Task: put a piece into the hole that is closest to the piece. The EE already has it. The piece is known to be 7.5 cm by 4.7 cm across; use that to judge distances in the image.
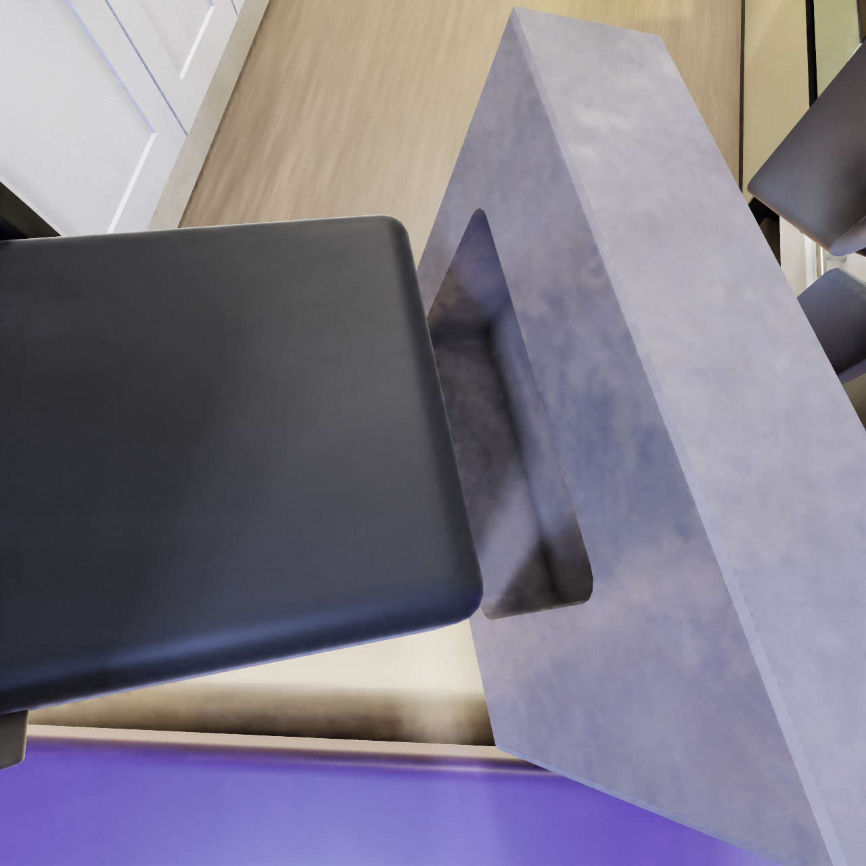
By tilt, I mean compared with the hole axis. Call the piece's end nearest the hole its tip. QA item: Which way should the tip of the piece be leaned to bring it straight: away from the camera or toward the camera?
The tip should be leaned 10° away from the camera.

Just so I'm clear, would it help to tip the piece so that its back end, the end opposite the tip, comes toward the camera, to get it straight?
Yes
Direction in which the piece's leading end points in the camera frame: [0.98, -0.14, 0.16]
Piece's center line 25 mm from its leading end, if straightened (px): (306, 441)

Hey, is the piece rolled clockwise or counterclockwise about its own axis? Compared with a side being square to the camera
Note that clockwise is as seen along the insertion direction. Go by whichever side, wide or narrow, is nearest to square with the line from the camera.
Counterclockwise

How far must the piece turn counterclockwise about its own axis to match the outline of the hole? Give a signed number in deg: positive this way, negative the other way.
-1

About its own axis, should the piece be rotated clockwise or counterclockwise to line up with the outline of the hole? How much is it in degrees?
1 degree clockwise
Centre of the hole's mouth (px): (481, 425)

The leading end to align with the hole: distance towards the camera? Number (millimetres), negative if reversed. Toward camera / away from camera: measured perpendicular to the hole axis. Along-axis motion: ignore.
0
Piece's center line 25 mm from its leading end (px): (307, 447)
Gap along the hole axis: 11 mm
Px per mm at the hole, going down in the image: 4.7
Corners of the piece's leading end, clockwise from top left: (407, 212), (493, 604), (452, 619), (399, 338)
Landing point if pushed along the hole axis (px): (481, 425)
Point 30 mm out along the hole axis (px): (339, 437)
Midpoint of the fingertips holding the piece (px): (31, 482)
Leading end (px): (431, 430)
